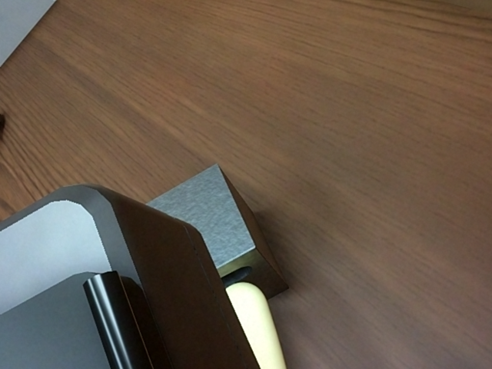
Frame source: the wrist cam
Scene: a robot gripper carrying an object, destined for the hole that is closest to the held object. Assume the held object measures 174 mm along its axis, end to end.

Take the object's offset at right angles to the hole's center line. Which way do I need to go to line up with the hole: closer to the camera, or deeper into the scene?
Closer to the camera.
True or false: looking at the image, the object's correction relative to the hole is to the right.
False
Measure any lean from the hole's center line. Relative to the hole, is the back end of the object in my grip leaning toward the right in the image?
No
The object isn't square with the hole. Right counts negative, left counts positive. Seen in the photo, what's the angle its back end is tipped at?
3°
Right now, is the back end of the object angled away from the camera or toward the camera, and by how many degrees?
Toward the camera, 9 degrees
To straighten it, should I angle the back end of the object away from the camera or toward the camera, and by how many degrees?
Away from the camera, 9 degrees
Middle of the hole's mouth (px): (226,281)
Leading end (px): (232,287)
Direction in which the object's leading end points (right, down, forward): [-0.28, -0.62, 0.73]
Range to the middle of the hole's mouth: 19.2 cm
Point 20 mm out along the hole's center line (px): (243,325)
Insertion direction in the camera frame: [-0.35, -0.71, 0.61]
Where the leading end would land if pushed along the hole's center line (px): (232,286)
